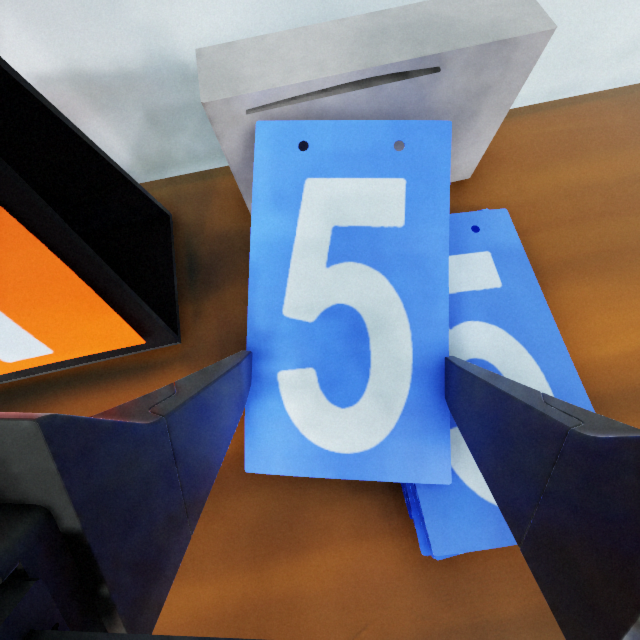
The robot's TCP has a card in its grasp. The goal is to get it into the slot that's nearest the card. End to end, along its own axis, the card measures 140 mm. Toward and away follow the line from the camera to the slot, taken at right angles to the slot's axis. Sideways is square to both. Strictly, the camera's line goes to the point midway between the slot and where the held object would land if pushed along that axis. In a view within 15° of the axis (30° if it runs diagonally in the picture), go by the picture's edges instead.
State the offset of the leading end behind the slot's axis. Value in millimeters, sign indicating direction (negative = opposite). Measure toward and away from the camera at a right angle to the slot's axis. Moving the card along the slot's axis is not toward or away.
3
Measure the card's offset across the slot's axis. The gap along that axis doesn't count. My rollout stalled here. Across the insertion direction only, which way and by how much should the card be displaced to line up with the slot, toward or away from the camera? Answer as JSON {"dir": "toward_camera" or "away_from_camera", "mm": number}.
{"dir": "toward_camera", "mm": 3}
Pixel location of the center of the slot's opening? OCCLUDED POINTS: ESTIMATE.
(343, 88)
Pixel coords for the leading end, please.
(351, 118)
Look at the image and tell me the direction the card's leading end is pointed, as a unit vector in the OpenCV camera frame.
[0.02, -1.00, 0.05]
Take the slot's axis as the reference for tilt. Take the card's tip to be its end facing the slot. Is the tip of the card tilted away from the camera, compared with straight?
No
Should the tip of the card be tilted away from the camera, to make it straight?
Yes
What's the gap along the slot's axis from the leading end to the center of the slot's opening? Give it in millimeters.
13 mm
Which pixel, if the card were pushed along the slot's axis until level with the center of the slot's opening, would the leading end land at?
(343, 96)
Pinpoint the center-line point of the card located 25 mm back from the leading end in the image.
(350, 179)
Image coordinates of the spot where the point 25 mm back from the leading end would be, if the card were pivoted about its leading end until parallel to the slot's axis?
(367, 165)
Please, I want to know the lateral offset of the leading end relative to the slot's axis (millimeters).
3
